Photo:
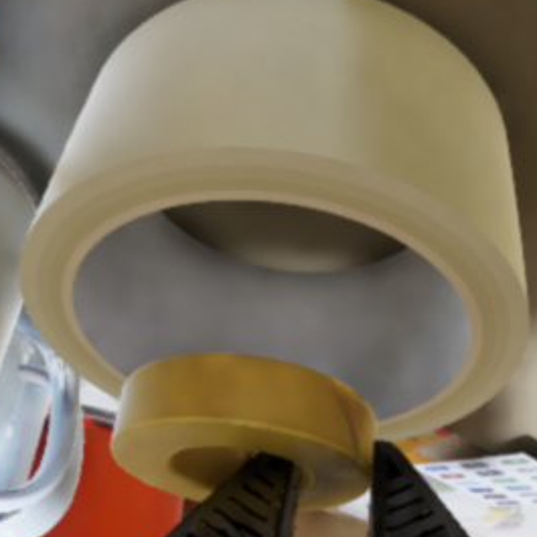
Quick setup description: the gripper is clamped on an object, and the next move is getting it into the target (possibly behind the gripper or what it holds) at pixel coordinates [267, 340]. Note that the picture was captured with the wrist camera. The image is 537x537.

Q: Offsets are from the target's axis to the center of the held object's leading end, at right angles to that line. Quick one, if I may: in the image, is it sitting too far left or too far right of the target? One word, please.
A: left
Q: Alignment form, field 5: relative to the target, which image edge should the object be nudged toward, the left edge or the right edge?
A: Right edge
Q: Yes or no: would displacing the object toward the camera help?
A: Yes
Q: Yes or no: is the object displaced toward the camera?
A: No
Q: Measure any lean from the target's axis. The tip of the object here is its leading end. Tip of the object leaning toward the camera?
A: Yes
